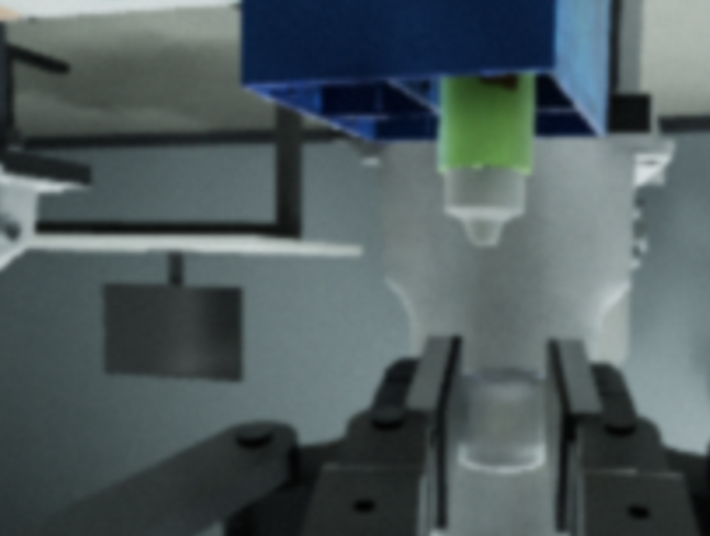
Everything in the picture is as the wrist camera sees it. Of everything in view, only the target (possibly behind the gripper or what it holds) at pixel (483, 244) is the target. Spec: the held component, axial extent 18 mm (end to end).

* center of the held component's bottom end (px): (503, 372)
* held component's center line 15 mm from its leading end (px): (501, 445)
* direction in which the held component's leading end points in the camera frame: [0.02, -1.00, -0.09]
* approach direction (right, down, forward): [0.02, -1.00, -0.08]
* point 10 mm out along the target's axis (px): (482, 296)
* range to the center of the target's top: 15.3 cm
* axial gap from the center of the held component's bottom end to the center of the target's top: 26 mm
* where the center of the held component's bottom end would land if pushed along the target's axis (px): (506, 246)
